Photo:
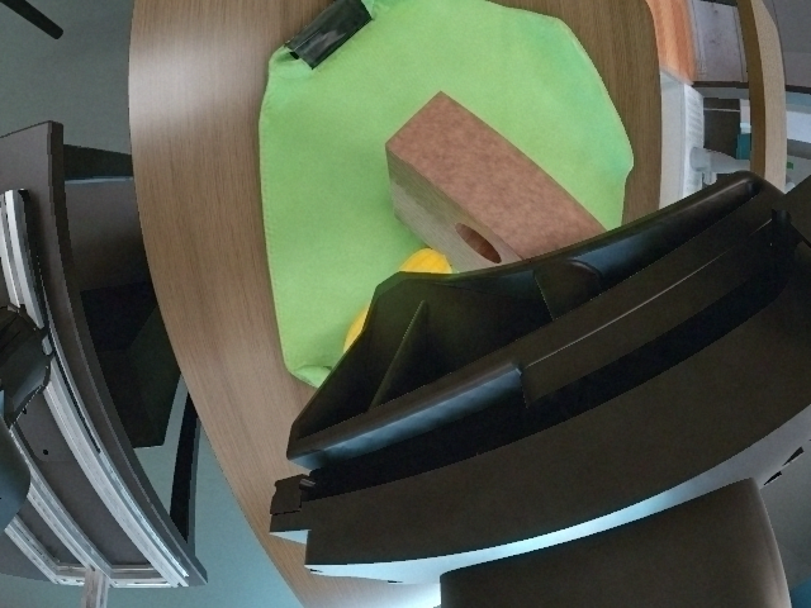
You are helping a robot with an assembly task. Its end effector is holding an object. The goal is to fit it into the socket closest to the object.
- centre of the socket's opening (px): (477, 243)
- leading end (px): (444, 254)
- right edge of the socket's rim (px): (500, 263)
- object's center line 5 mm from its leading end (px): (435, 264)
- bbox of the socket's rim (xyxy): [454, 222, 501, 263]
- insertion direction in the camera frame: [0.65, -0.76, 0.01]
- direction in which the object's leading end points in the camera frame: [0.69, -0.72, -0.06]
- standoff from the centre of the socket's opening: 9 mm
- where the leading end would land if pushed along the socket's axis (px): (458, 237)

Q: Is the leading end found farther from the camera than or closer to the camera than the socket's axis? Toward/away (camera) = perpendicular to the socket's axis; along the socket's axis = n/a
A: farther

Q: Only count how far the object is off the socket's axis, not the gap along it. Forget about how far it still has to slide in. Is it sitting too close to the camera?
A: No

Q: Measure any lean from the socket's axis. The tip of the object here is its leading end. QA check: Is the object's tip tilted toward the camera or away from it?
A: The tip is tilted 4° toward the camera.

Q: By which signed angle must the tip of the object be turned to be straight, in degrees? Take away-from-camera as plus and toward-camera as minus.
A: +4°

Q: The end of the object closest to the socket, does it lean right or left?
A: It leans right.

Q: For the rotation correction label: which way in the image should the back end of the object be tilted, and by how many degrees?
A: Right, 3°
